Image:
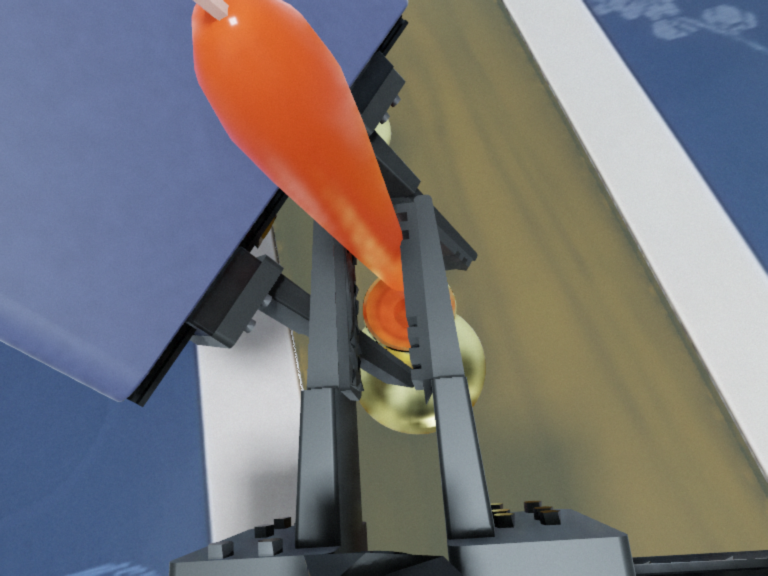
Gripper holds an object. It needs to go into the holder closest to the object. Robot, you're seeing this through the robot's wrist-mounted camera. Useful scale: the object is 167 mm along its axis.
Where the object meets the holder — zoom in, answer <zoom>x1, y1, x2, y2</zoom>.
<zoom>270, 180, 480, 390</zoom>
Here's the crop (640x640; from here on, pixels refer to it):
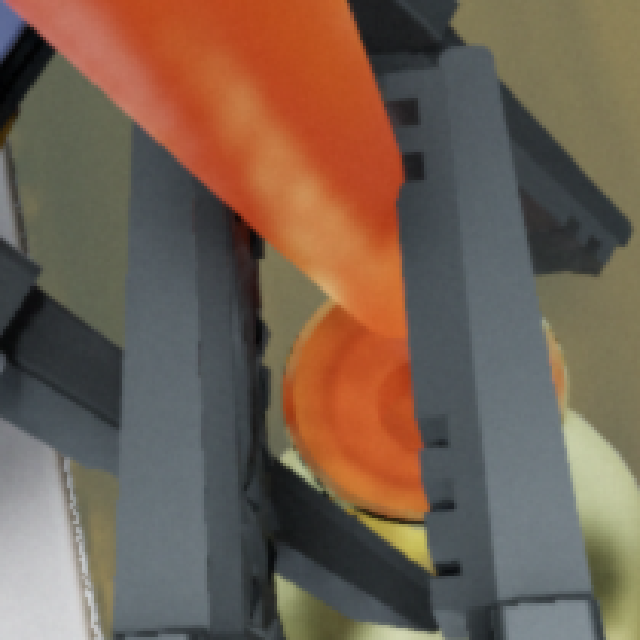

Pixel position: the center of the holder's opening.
[422, 386]

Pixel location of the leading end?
[396, 291]

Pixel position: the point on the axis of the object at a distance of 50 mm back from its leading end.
[363, 242]

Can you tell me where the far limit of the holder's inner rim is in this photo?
[406, 276]

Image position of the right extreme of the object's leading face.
[443, 284]

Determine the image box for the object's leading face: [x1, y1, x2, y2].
[349, 244, 443, 338]

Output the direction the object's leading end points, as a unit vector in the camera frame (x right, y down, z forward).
[0.09, 0.06, 0.99]

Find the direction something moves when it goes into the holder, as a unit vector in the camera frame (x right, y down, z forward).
[0.10, 0.45, 0.89]

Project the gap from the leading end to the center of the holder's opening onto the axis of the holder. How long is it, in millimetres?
4.5 mm

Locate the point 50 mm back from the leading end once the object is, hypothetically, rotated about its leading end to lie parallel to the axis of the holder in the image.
[357, 42]

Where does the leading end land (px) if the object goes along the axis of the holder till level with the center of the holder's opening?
[399, 308]

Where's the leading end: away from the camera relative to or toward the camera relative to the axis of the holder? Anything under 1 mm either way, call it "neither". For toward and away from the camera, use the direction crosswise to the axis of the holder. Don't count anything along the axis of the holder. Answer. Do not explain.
away

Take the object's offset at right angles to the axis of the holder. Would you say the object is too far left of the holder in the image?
Yes

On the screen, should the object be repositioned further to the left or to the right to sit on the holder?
It should be repositioned further to the right.

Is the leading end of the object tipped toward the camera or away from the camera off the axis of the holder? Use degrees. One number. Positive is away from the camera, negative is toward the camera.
23
